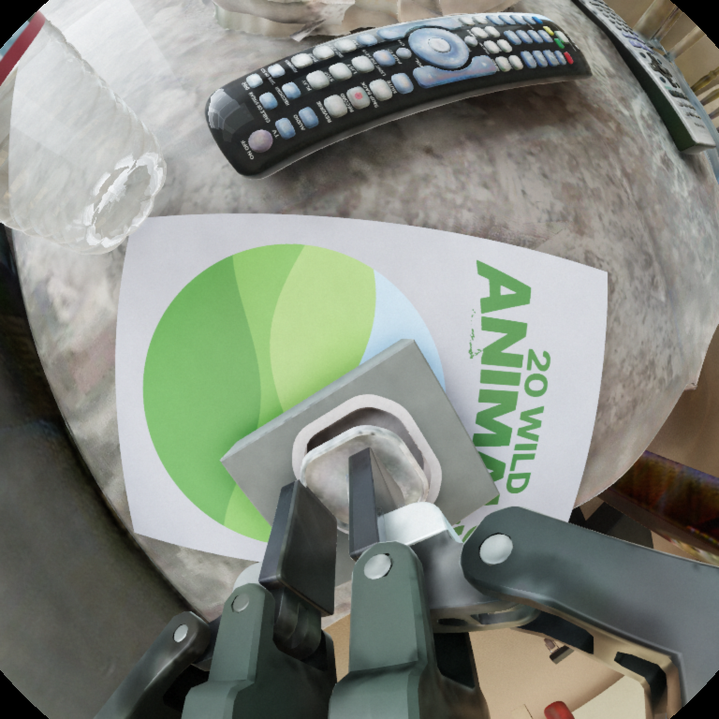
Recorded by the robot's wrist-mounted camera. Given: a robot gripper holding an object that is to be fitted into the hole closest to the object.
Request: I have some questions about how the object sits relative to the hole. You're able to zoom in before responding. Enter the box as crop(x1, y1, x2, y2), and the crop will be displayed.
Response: crop(220, 340, 470, 590)
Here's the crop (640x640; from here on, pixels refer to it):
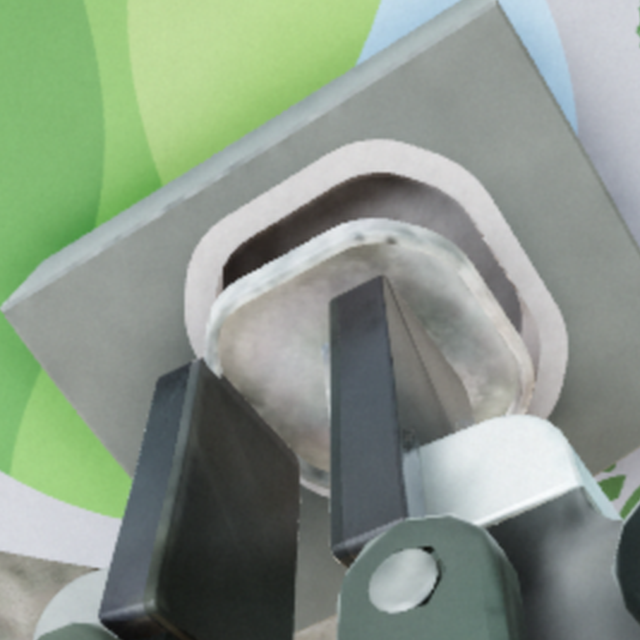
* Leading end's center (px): x=372, y=363
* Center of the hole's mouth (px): x=381, y=341
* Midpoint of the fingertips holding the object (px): x=314, y=382
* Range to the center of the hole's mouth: 11.1 cm
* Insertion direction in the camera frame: [-0.06, -0.07, 1.00]
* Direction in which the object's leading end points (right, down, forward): [-0.09, -0.32, 0.94]
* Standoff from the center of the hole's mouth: 7.3 mm
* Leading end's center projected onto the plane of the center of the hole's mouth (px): x=368, y=339

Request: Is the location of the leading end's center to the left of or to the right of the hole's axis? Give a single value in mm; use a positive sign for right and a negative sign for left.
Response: -1.7

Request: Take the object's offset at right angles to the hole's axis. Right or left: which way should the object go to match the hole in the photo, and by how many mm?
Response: Right, 1.7 mm

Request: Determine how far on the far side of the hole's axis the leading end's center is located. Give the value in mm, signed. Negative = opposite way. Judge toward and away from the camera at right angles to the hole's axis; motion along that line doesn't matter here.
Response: -0.6

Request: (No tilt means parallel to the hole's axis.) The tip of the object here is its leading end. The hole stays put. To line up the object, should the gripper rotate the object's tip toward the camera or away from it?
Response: Rotate the tip 14.7° away from the camera.

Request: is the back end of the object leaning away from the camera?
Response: yes
